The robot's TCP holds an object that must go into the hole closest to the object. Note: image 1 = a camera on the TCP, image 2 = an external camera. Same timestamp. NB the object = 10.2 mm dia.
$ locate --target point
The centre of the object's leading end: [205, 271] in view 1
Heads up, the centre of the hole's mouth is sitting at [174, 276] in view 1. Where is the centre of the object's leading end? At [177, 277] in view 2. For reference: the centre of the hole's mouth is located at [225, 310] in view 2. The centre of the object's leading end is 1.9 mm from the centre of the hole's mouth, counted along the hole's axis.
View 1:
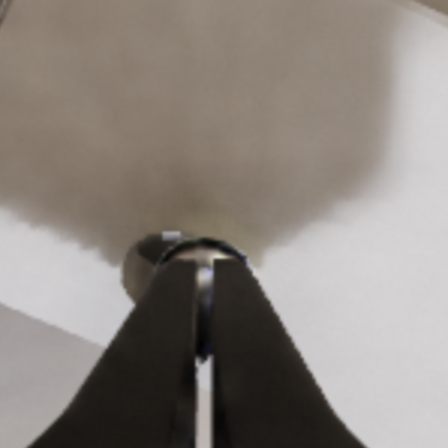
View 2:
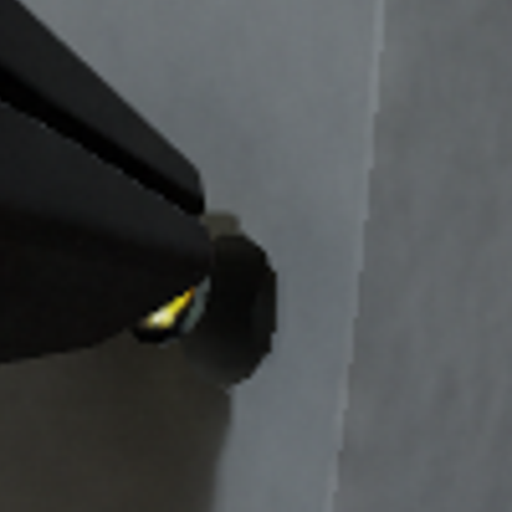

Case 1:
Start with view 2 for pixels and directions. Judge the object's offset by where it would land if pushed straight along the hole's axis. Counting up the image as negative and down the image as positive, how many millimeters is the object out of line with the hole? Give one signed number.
-2.0 mm
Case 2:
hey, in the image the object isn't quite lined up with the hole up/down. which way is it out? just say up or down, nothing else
up
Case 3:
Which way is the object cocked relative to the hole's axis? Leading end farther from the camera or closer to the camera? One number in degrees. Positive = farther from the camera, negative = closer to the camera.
-1
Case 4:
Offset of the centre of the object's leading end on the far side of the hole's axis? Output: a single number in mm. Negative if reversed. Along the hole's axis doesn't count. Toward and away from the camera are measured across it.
3.5
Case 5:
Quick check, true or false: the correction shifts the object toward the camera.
True
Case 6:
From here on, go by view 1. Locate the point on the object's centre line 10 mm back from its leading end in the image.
[200, 340]
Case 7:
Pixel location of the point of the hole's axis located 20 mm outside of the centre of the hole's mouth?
[158, 426]
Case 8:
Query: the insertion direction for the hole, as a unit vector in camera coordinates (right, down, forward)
[0.07, -0.42, 0.90]
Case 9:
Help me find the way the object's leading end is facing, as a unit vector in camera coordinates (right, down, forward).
[0.08, -0.40, 0.91]
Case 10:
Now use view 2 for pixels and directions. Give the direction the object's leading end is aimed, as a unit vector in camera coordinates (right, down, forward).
[0.81, 0.16, 0.56]
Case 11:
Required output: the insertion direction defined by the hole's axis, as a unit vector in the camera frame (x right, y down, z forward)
[0.80, 0.17, 0.57]
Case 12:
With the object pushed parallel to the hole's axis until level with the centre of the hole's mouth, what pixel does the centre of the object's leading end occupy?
[197, 279]
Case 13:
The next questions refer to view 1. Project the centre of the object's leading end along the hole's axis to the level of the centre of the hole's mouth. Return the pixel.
[206, 259]
